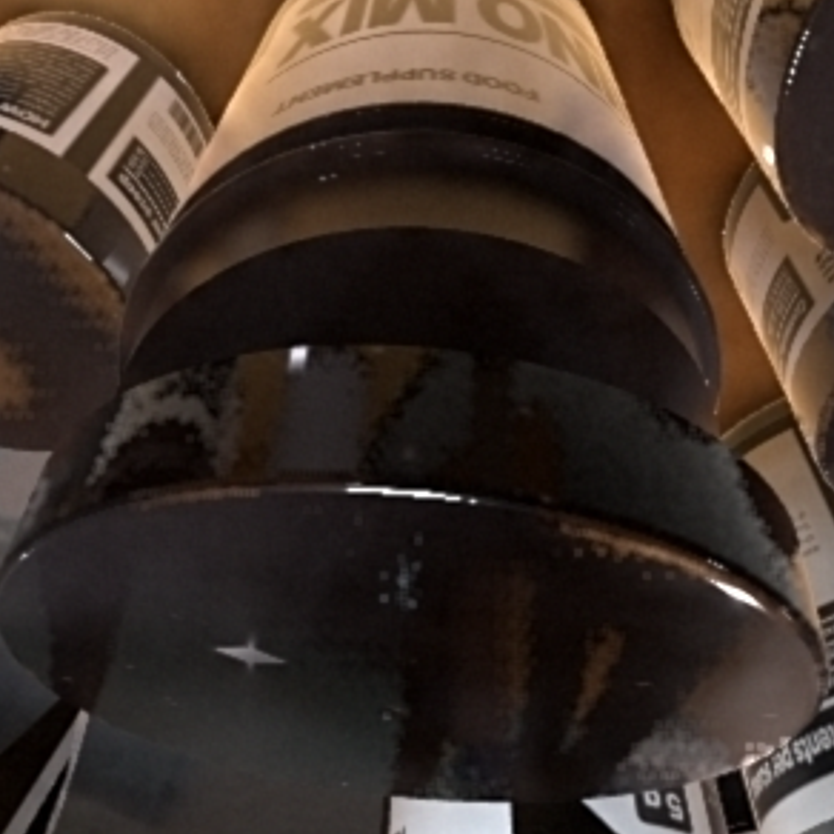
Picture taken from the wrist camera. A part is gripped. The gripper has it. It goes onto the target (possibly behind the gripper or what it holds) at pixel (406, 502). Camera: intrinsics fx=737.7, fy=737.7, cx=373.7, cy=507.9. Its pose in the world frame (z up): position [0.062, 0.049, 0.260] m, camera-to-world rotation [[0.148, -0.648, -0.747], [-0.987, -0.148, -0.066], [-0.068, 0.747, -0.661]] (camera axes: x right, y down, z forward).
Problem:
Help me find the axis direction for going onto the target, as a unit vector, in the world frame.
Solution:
[0.00, 0.00, -1.00]
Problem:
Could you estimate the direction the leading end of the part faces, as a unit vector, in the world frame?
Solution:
[0.14, -0.02, -0.99]
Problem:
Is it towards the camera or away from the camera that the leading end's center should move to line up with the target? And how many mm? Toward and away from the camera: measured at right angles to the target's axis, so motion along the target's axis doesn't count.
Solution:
0.3 mm towards
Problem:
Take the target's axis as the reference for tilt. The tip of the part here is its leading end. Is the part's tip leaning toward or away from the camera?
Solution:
It's leaning toward the camera.
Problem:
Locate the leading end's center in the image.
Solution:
(401, 603)
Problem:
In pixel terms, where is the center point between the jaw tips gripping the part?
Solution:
(318, 743)
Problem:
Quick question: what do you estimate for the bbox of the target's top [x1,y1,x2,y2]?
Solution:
[111, 227, 721, 653]
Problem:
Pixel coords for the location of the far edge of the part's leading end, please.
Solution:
(397, 717)
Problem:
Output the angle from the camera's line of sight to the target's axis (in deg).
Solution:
48
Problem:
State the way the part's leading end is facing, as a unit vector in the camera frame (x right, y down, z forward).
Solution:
[0.10, -0.83, 0.55]
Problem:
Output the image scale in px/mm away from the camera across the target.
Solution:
3.4
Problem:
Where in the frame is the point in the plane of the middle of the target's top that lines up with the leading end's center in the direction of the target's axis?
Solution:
(406, 503)
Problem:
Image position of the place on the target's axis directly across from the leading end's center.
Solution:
(401, 603)
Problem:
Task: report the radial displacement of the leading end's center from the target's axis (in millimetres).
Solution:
0.3
